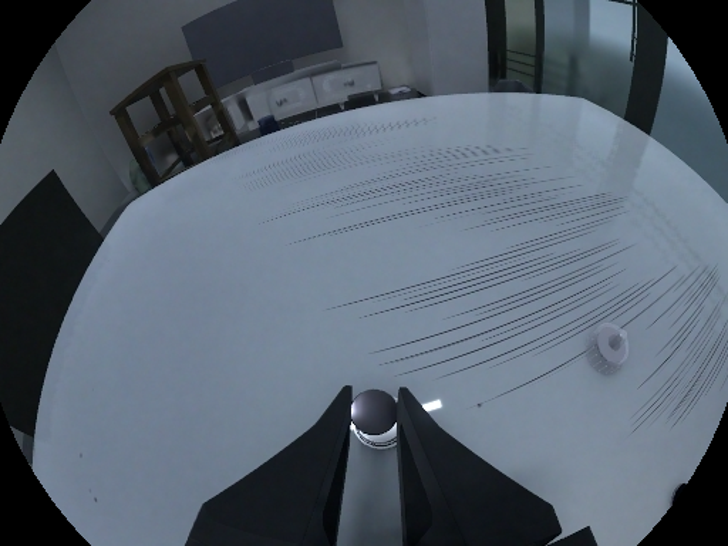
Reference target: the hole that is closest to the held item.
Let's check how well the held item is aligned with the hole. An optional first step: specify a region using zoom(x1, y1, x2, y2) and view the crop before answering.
zoom(290, 340, 440, 490)
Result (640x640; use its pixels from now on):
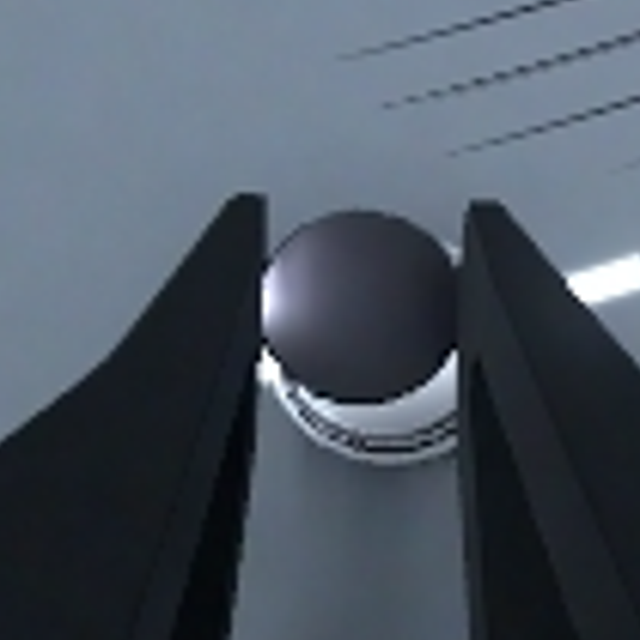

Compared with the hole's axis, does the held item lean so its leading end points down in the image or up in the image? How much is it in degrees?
Can't tell exactly from this view: somewhere between 14° up and 33° down. I'd look again from closer, or from another side.

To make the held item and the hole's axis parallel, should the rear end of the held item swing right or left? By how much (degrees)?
Hard to tell from this view: somewhere between 37° left and 11° right. I'd look again from closer, or from another side.

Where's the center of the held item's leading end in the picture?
[360, 310]

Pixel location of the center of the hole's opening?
[384, 339]

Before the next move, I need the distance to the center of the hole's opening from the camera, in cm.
13.7 cm

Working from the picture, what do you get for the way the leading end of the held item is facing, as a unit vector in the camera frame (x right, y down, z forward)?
[0.00, 0.64, 0.77]

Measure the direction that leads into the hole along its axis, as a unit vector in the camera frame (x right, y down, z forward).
[0.17, 0.63, 0.76]

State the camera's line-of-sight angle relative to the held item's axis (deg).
10°

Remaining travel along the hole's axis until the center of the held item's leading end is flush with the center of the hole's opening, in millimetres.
Unclear when looking along the axis: probably 14 to 29 mm. A side view would help.

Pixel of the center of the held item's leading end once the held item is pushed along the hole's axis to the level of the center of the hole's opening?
[386, 338]

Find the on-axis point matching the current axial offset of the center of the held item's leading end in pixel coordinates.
[358, 310]

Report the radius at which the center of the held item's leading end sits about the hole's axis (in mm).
0 mm
